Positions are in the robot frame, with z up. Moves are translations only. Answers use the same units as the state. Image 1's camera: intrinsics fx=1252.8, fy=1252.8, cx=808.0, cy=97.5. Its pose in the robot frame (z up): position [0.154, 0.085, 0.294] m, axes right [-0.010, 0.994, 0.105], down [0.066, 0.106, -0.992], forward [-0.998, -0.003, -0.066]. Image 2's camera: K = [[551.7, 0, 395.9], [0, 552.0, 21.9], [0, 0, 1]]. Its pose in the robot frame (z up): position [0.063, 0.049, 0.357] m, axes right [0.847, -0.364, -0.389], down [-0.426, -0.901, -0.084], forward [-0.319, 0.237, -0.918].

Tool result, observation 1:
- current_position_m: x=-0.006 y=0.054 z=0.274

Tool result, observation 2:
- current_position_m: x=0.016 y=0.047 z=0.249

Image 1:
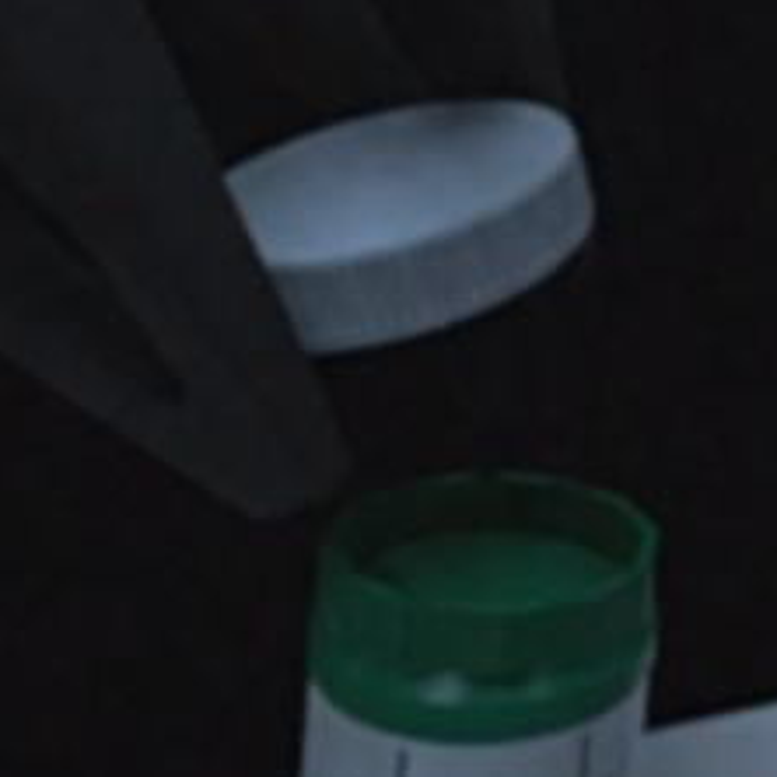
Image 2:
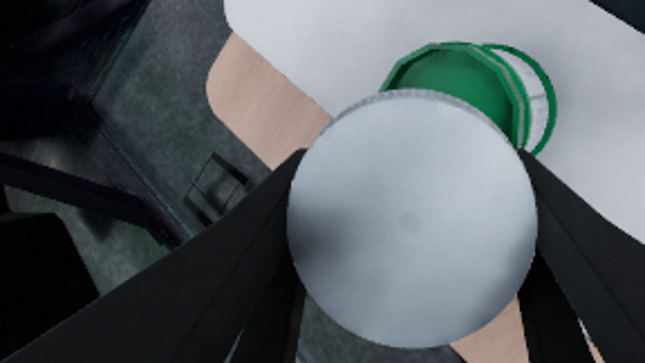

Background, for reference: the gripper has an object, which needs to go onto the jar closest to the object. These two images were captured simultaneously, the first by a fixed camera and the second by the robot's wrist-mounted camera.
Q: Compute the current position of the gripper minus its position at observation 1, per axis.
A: x=0.022 y=-0.007 z=-0.025
